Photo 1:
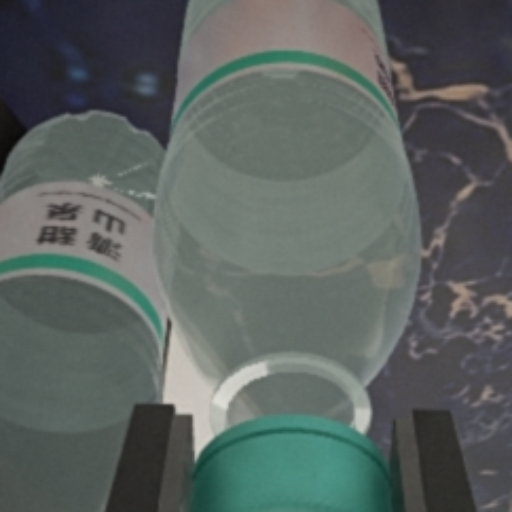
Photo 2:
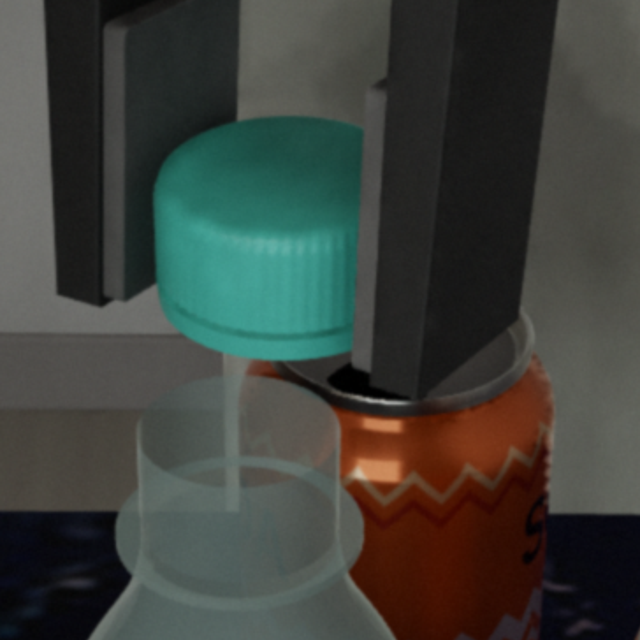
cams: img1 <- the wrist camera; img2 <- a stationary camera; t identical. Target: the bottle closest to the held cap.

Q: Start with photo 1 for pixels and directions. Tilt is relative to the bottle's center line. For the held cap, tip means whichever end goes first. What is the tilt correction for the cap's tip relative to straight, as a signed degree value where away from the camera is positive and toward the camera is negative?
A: +3°
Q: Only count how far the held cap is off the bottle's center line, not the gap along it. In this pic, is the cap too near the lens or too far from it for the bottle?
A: Too near
